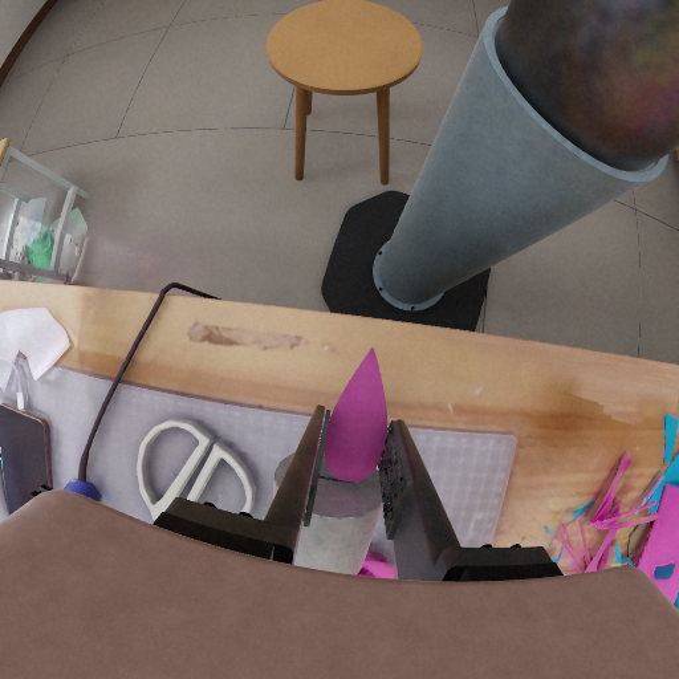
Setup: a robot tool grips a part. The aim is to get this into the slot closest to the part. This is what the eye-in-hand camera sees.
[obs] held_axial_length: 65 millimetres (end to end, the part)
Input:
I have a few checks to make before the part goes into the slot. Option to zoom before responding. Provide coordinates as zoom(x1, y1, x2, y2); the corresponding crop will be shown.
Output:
zoom(240, 300, 500, 560)
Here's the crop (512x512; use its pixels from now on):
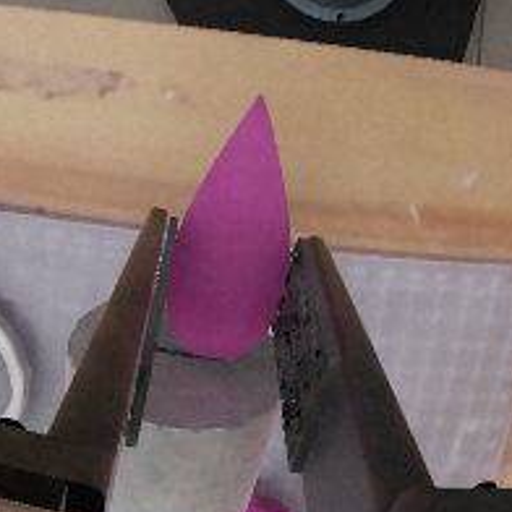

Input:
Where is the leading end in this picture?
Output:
(211, 356)

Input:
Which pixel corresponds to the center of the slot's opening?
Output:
(180, 353)

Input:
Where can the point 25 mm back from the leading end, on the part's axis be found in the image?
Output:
(229, 266)

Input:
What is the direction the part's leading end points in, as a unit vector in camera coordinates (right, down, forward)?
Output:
[-0.15, 0.96, 0.24]

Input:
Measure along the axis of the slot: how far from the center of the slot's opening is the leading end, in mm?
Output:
2.6 mm

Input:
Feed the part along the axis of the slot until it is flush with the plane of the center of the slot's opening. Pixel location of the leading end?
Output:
(209, 364)

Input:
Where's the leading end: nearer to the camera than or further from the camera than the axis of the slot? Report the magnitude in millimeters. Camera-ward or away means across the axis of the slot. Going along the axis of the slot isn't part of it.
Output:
2.1 mm nearer

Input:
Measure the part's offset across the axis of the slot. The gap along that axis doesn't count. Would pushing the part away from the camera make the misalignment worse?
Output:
No

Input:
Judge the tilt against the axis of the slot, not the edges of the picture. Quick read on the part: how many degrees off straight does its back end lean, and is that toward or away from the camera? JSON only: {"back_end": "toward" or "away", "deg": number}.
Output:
{"back_end": "away", "deg": 2}

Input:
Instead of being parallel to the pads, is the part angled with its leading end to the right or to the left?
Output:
right
